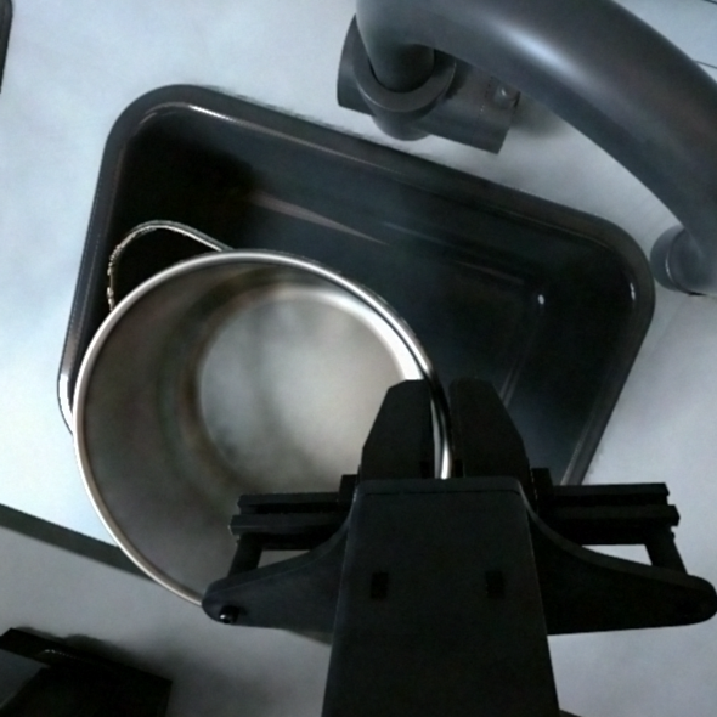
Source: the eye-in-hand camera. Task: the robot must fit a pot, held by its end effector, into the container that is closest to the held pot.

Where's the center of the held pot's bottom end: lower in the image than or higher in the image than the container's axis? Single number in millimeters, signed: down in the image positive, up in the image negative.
14

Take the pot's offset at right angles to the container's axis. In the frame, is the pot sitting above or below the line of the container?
Below

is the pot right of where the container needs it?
no

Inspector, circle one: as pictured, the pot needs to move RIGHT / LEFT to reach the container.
Right

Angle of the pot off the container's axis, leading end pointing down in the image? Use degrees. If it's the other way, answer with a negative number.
-1
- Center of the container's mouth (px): [333, 356]
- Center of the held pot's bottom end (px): [300, 402]
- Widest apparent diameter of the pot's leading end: 240 px
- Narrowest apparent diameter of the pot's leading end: 224 px
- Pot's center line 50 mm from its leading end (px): [258, 446]
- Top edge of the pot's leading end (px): [296, 282]
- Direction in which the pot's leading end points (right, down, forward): [0.11, -0.19, 0.97]
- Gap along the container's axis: 26 mm
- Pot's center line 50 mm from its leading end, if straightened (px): [259, 444]
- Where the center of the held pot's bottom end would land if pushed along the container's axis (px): [316, 386]
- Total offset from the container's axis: 16 mm
